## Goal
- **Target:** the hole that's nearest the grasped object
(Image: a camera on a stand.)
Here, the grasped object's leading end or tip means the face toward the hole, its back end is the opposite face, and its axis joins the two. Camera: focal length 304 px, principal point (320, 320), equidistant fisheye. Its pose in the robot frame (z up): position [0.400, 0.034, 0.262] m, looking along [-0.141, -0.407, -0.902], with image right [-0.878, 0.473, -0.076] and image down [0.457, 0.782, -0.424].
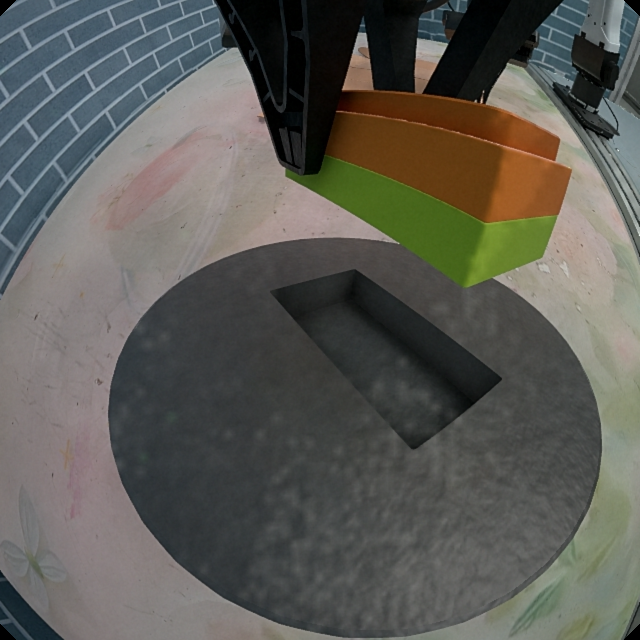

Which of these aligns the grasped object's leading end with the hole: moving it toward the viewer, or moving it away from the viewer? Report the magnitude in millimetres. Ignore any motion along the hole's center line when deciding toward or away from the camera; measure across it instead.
toward, 1.8 mm
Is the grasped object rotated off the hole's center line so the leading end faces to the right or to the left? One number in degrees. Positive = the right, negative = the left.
-1
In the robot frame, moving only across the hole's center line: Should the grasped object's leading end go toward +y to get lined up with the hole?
yes
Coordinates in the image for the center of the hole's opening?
(376, 330)
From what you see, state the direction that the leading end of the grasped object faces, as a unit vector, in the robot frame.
[0.29, 0.31, -0.91]
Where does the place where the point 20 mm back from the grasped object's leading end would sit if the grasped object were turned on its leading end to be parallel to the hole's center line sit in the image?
(409, 119)
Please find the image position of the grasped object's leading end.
(399, 203)
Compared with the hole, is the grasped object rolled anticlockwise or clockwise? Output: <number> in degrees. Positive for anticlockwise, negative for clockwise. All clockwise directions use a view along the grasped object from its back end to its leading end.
-2
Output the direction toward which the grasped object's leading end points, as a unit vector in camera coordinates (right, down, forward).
[-0.04, 0.76, 0.65]
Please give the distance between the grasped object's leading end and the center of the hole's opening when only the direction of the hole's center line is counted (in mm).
36.3 mm
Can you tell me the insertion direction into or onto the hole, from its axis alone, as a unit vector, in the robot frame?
[0.32, 0.37, -0.87]
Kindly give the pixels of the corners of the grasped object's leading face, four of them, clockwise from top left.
(284, 176), (369, 170), (543, 257), (464, 289)
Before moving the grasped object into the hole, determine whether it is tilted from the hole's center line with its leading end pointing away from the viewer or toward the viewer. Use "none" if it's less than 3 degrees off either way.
away
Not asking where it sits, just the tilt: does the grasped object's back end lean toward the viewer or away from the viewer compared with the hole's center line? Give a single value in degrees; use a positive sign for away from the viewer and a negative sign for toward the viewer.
-4
